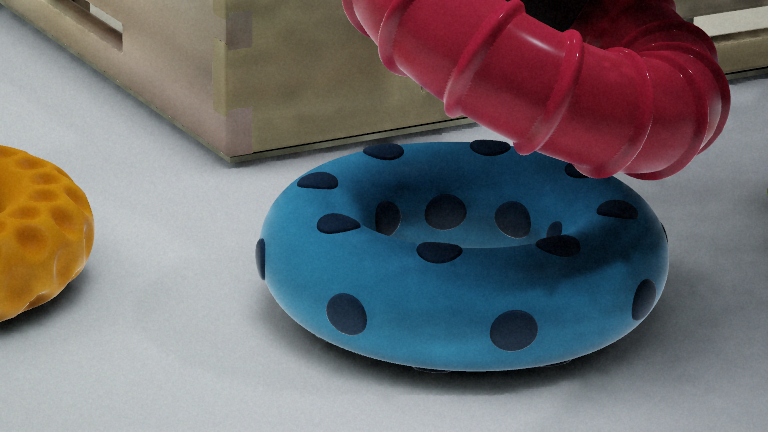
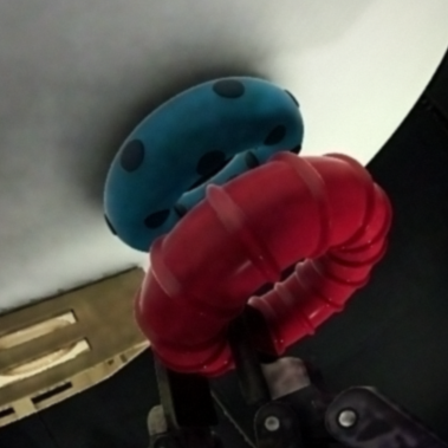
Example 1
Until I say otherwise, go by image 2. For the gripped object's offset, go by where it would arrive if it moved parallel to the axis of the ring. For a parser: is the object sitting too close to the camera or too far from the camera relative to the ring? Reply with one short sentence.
It is too close to the camera.
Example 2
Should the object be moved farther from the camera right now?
Yes
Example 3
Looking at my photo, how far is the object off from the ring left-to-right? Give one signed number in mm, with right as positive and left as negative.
-4.3 mm
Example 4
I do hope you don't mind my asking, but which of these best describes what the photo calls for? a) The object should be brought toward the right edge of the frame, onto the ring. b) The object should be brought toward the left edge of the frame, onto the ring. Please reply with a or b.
a
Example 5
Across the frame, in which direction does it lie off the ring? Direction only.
left
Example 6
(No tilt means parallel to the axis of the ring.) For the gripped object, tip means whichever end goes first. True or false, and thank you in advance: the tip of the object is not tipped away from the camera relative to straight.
False
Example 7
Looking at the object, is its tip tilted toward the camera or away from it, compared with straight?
away
